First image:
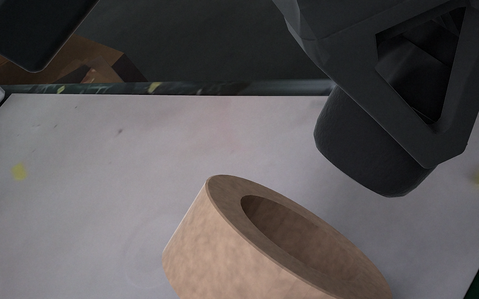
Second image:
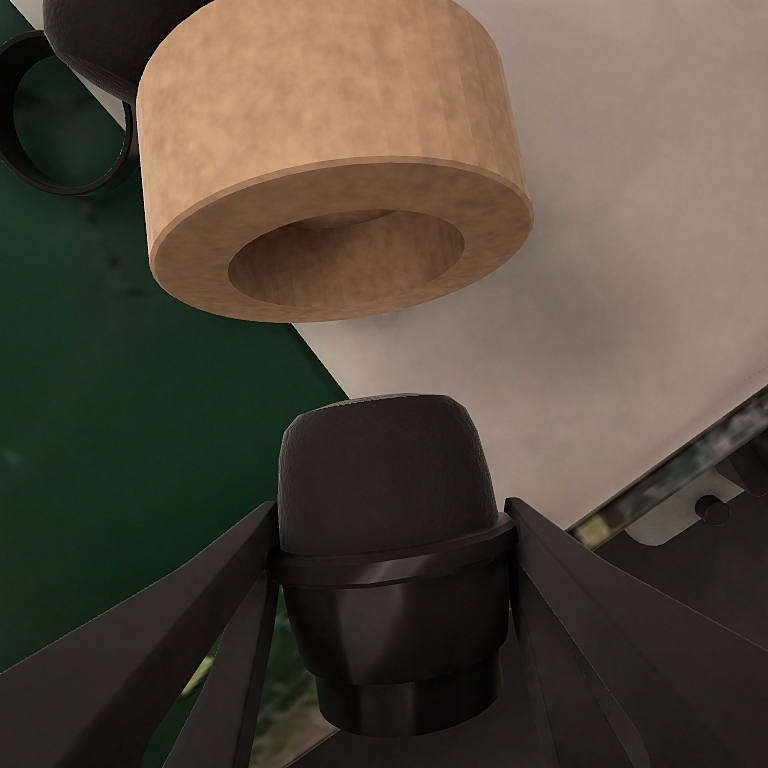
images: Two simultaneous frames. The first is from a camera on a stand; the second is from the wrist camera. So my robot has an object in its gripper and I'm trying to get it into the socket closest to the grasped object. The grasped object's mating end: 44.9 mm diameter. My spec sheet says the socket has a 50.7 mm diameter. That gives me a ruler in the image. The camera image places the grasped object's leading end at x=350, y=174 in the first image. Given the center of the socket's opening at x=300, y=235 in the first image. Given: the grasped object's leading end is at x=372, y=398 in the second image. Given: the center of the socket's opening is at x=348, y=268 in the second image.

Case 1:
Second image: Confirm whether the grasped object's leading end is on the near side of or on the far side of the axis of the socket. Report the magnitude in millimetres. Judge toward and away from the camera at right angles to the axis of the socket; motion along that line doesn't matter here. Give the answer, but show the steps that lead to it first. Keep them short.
The second image: leading end at x=372, y=398, socket at x=348, y=268
The first image: leading end at x=350, y=174, socket at x=300, y=235
Let g be the gap along the axis, d the offset away from the second image's camera, and s the offset to the right in the second image
s ≈ 0.9 mm
In the second image it looks 28.1 mm out along the axis: 0.93 g + 0.37 d = 28.1
In the first image it looks 2.7 mm across the axis (right is positive): 0.8 d - 0.59 s = 2.7
Solving: g = 28.6 mm, d = 4.0 mm
Answer: 4.0 mm to the far side

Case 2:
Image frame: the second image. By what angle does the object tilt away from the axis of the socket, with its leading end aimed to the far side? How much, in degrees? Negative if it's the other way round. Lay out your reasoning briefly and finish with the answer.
Leading end at x=372, y=398
50 mm back along its center line: x=404, y=639
If it were straight, that would be at x=409, y=640
The difference has a component of 2.0 px to the far side
At about 1.67 px/mm, that's 2.0 / 1.67 = 1.2 mm
Its back end leans asin(1.2 / 50) = 1° that way, so its leading end points to the near side
Answer: -1

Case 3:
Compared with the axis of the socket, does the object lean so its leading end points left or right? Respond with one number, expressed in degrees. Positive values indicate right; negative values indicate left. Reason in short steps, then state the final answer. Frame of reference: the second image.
Leading end at x=372, y=398
50 mm back along its center line: x=404, y=639
If it were straight, that would be at x=409, y=640
The difference has a component of 4.5 px left
At about 4.91 px/mm, that's 4.5 / 4.91 = 0.9 mm
Its back end leans asin(0.9 / 50) = 1° that way, so its leading end points right
Answer: 1
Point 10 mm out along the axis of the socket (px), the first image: x=315, y=213
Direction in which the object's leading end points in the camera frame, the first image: [-0.54, 0.81, 0.23]
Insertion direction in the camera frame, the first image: [-0.51, 0.83, 0.23]
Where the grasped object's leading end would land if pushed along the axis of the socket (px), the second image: x=353, y=274
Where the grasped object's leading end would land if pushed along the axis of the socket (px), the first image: x=308, y=238

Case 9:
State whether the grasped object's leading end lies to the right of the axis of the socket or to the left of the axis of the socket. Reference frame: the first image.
Right
